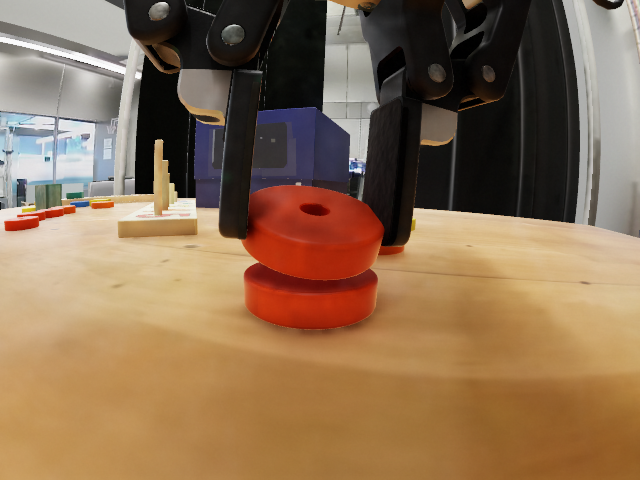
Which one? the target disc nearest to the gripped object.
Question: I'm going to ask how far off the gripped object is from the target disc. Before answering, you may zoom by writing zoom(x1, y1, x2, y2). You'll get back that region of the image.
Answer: zoom(190, 150, 470, 430)
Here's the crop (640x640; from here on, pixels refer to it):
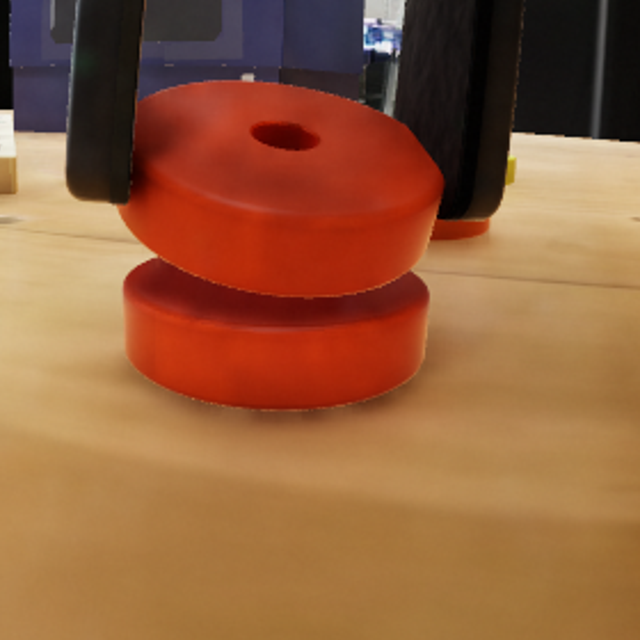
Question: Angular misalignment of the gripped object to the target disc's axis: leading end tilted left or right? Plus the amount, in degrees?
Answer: left, 7°
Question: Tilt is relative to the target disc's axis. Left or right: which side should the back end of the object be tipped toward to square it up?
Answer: Left
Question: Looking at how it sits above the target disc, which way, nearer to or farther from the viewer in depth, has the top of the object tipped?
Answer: Toward the viewer
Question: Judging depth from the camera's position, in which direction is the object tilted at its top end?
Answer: Toward the camera's position
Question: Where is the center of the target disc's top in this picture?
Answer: (276, 276)
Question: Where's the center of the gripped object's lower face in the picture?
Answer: (273, 206)
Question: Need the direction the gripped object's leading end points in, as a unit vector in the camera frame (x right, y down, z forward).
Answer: [-0.16, 0.87, 0.47]
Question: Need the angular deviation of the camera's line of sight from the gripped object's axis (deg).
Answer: 62°
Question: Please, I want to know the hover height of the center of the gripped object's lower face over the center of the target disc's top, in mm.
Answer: 9 mm
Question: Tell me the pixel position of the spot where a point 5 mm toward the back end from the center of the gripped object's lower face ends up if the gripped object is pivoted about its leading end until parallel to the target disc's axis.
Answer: (274, 164)
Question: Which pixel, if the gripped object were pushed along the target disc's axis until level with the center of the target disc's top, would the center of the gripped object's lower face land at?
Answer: (271, 278)
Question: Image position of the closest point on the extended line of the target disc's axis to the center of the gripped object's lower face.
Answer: (278, 205)
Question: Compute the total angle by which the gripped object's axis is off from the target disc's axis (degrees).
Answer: 19°
